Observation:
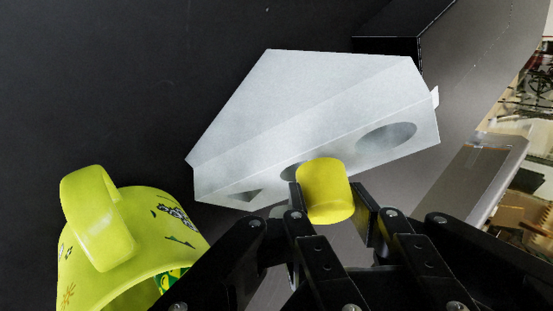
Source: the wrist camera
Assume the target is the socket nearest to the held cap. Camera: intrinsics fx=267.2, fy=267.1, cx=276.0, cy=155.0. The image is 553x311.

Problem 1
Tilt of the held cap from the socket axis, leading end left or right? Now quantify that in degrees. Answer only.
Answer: 3° right

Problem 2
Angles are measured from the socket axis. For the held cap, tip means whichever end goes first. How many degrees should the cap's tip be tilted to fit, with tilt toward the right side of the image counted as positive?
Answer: -3°

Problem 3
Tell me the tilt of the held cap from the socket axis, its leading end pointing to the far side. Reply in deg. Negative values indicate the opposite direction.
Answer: 11

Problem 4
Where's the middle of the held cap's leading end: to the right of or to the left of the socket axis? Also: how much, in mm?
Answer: 8.5 mm right

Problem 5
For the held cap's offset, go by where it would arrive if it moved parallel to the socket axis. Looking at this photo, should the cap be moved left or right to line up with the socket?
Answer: It should be moved left.

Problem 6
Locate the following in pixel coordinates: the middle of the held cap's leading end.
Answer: (319, 171)

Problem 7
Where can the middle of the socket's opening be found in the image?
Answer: (306, 171)

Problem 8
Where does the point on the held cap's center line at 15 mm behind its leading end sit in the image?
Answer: (324, 192)

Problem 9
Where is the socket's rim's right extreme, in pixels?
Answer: (332, 164)

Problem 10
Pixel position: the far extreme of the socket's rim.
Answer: (308, 179)

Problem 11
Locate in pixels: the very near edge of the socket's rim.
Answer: (302, 160)

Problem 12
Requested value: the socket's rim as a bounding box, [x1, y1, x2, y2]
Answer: [279, 158, 332, 181]

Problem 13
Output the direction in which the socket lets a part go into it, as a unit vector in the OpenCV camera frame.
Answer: [-0.17, -0.88, 0.44]

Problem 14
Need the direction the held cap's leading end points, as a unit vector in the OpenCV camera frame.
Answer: [-0.07, -0.80, 0.60]

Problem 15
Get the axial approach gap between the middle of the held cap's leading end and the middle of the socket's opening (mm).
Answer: 4.0

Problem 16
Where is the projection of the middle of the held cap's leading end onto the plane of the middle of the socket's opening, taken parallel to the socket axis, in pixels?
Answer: (318, 166)

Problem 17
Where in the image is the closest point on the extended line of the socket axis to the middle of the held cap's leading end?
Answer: (307, 176)

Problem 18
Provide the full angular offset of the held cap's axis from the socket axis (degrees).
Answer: 12
